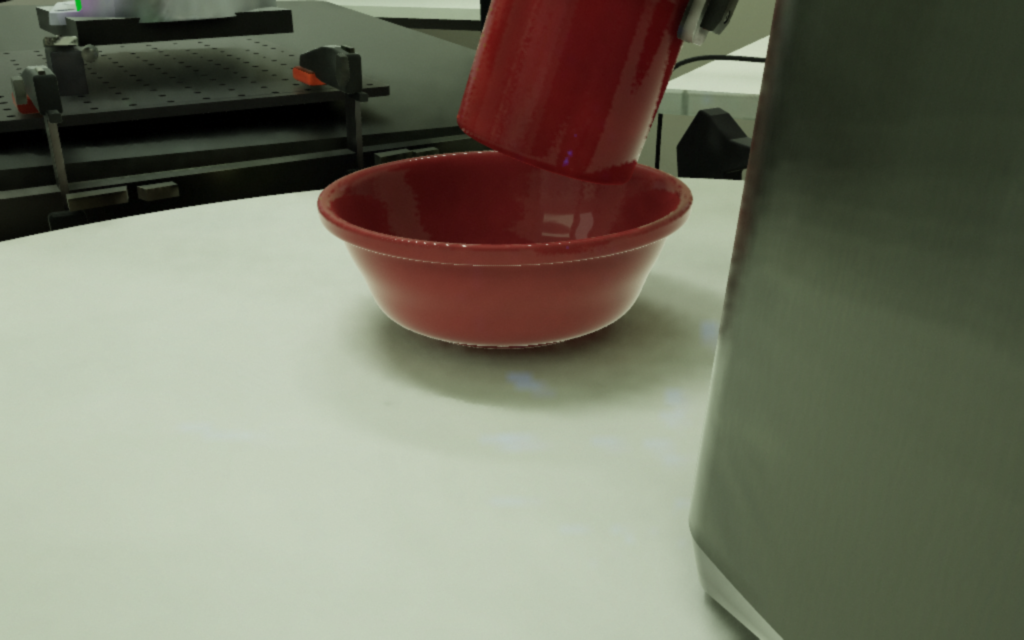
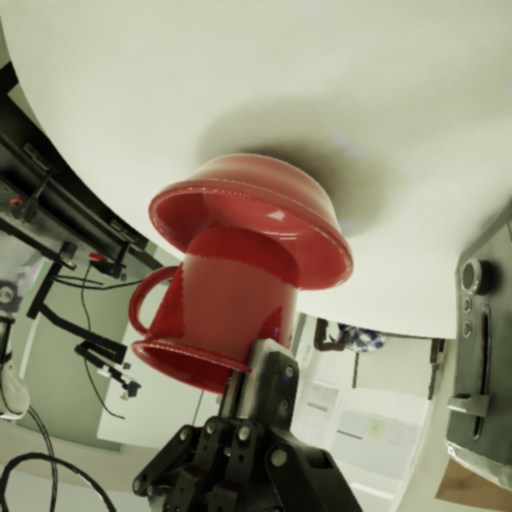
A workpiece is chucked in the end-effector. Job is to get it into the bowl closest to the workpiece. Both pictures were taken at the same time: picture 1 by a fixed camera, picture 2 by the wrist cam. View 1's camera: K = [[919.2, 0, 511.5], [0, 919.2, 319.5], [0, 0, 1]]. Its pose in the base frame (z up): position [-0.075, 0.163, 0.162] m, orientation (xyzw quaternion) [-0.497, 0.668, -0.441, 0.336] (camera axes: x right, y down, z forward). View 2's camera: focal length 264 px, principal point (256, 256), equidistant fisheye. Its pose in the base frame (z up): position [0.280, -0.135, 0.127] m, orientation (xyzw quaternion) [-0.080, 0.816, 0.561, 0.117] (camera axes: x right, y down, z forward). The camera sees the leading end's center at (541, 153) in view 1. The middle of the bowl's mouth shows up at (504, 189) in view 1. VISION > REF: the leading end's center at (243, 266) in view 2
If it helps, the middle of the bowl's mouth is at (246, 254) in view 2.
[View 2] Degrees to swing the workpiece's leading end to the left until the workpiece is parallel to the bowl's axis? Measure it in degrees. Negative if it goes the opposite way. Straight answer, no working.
0

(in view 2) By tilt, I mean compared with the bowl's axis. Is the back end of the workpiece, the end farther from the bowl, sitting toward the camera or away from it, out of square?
Toward the camera

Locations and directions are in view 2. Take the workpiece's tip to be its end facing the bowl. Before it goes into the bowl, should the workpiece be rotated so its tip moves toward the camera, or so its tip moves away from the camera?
It should be rotated so its tip moves toward the camera.

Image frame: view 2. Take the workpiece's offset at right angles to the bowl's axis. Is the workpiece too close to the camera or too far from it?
Too close

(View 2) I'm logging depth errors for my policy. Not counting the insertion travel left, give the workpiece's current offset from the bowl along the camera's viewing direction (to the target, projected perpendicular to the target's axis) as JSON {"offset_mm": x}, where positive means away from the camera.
{"offset_mm": -16.4}
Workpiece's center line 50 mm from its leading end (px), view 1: (580, 41)
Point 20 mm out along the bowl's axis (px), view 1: (504, 144)
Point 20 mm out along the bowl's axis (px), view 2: (238, 277)
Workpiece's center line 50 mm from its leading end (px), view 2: (223, 330)
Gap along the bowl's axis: 15.4 mm
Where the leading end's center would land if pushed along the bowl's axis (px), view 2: (249, 247)
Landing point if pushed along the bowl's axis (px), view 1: (541, 188)

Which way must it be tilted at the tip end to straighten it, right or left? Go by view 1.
right
